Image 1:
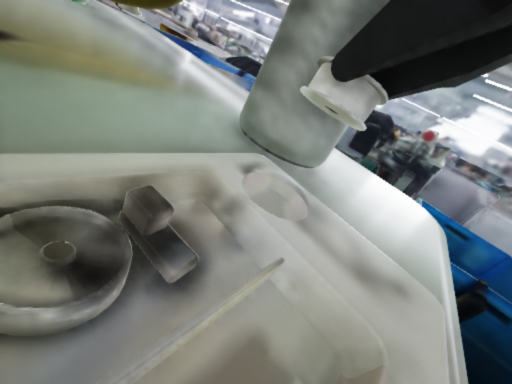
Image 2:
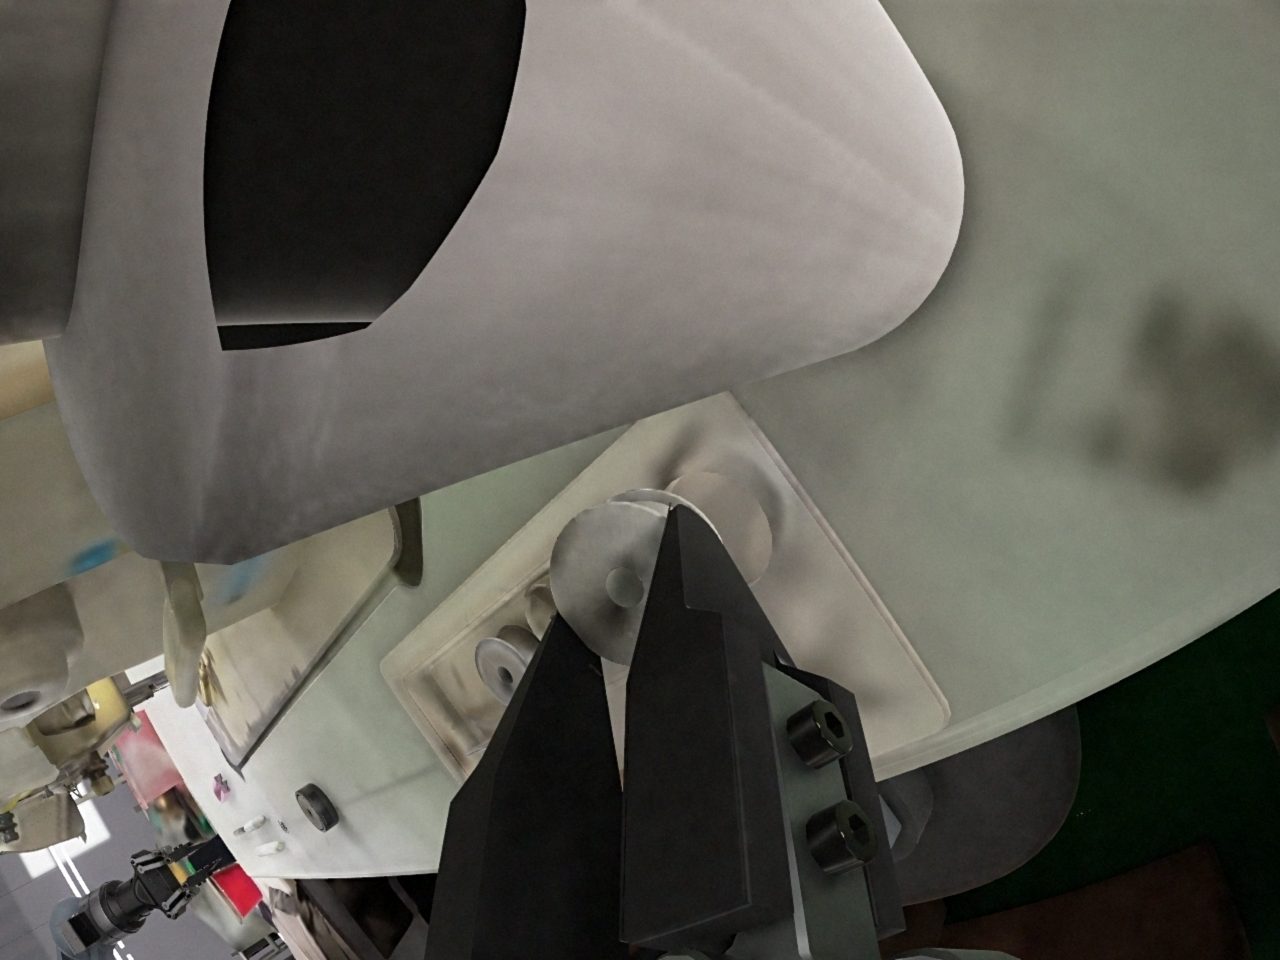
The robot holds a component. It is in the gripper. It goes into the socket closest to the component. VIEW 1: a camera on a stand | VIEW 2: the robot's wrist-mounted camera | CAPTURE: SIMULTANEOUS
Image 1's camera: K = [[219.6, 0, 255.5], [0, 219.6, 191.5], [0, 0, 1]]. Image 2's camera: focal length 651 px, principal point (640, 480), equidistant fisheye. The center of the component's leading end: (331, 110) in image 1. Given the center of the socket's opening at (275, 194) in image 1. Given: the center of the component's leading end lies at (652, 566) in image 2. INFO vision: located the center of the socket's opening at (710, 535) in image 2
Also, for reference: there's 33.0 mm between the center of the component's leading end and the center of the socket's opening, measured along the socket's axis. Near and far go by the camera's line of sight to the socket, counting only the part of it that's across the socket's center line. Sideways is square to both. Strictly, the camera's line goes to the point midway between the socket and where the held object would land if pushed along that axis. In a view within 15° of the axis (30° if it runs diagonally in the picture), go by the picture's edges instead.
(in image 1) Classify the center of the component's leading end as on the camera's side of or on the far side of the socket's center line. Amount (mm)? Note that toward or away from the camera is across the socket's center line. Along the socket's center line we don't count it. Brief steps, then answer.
Image 1: leading end at (331, 110), socket at (275, 194)
Image 2: leading end at (652, 566), socket at (710, 535)
Let g be the gap along the axis, d the offset away from image 1's camera, and s the offset to the right in image 1
s ≈ 1.4 mm
In image 1 it looks 33.9 mm out along the axis: 0.89 g + 0.45 d = 33.9
In image 2 it looks 10.3 mm out along the axis: 0.56 g - 0.79 d - 0.27 s = 10.3
Solving: g = 33.1 mm, d = 9.9 mm
Final answer: Far side, 9.9 mm

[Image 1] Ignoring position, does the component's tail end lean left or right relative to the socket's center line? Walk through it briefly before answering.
Leading end at (331, 110)
10 mm back along its center line: (350, 82)
If it were straight, that would be at (349, 80)
The difference has a component of 1.9 px right
At about 3.15 px/mm, that's 1.9 / 3.15 = 0.6 mm
Its tail end leans asin(0.6 / 10) = 3° that way, so its leading end points left
Final answer: Right

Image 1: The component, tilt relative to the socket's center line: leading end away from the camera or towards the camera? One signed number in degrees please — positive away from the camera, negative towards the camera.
-9

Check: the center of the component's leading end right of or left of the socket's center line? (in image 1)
Right
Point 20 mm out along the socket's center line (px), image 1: (303, 147)
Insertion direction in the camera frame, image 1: [-0.42, 0.77, 0.48]
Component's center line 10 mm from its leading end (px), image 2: (625, 586)
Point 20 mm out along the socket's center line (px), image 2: (663, 573)
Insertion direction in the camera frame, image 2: [0.52, -0.28, 0.81]
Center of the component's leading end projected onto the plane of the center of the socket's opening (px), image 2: (735, 502)
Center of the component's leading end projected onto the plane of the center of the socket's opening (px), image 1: (284, 186)

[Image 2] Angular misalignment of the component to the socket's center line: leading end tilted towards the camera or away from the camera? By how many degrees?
Away, 10°
